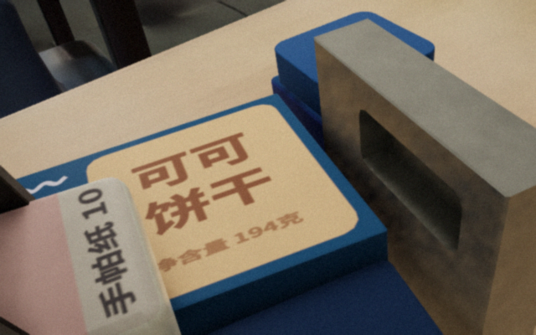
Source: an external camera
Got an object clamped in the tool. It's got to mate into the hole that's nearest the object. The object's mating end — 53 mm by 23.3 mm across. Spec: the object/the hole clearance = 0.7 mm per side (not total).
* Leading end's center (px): (153,256)
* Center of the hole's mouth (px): (404,176)
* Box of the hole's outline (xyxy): [358, 104, 463, 258]
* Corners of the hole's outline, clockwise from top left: (358,104), (463,199), (456,258), (360,159)
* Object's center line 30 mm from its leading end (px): (44,300)
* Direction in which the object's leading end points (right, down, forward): [0.91, -0.35, 0.21]
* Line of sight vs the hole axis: 64.6°
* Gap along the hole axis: 81.1 mm
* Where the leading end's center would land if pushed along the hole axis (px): (404,152)
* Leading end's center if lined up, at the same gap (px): (162,278)
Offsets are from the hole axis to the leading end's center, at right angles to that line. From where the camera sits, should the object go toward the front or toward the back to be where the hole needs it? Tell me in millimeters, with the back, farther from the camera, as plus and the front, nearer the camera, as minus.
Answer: +7.0 mm
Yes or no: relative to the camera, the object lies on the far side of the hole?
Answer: No
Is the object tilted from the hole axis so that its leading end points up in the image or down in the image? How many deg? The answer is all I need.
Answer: Down, 0.7°
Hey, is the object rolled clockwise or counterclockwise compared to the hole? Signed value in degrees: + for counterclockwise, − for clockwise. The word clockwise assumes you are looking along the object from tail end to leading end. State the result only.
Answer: -6.9
